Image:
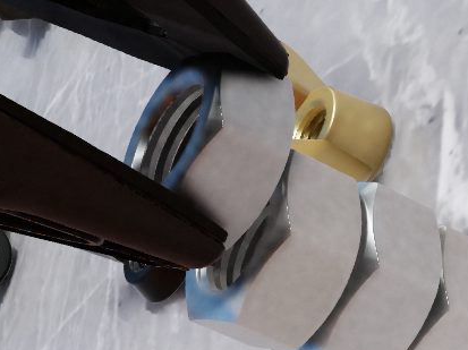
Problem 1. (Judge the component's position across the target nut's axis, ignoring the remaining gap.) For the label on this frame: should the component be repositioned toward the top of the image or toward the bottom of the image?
Bottom
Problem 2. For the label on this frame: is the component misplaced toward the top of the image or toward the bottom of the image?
Top
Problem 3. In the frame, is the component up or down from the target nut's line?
It's up from the line in the frame.
